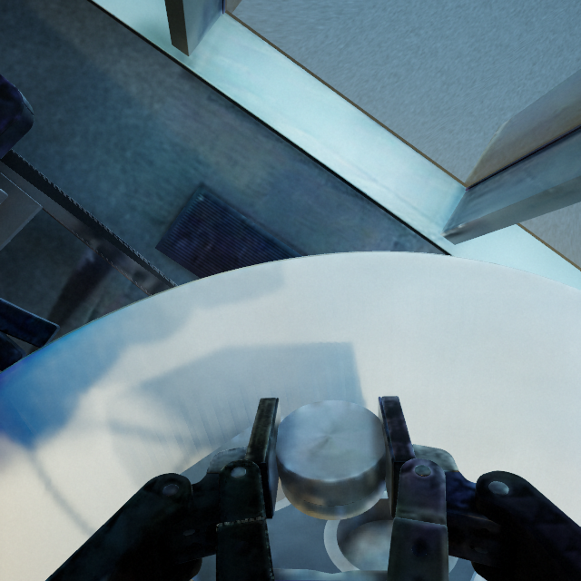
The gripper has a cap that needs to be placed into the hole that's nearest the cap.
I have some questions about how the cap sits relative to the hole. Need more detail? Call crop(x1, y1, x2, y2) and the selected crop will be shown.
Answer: crop(160, 231, 510, 581)
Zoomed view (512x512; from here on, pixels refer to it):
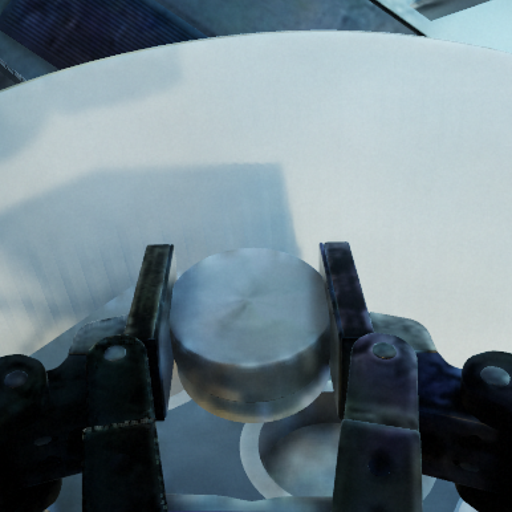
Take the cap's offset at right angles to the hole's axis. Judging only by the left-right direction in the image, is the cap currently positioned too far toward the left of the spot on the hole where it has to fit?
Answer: Yes
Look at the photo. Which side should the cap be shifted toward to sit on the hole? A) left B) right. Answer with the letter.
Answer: B
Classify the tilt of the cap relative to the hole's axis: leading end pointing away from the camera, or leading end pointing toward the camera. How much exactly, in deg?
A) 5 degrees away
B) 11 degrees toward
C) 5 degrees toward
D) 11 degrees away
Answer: D
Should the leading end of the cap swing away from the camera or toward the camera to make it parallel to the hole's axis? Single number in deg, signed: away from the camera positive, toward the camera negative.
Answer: -11
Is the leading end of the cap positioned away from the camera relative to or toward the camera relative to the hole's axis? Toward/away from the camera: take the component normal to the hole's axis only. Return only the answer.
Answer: Toward
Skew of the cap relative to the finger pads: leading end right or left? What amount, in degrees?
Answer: Right, 2 degrees
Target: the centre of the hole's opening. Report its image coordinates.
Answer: (336, 444)
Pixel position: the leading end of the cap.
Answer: (253, 355)
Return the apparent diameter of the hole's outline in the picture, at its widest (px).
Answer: 161 px
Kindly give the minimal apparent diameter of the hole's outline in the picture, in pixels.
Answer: 117 px
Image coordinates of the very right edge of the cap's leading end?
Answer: (331, 354)
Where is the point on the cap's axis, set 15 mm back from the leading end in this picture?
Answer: (248, 308)
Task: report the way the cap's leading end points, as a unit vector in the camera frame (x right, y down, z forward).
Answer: [0.11, 0.90, 0.41]
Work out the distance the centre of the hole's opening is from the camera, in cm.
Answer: 20.3 cm
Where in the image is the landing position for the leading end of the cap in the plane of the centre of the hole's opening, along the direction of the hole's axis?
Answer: (262, 464)
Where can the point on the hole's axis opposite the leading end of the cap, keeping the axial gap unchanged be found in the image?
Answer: (330, 337)
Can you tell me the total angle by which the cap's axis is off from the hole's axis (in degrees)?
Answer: 11 degrees
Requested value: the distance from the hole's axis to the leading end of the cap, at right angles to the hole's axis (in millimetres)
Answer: 20.2 mm
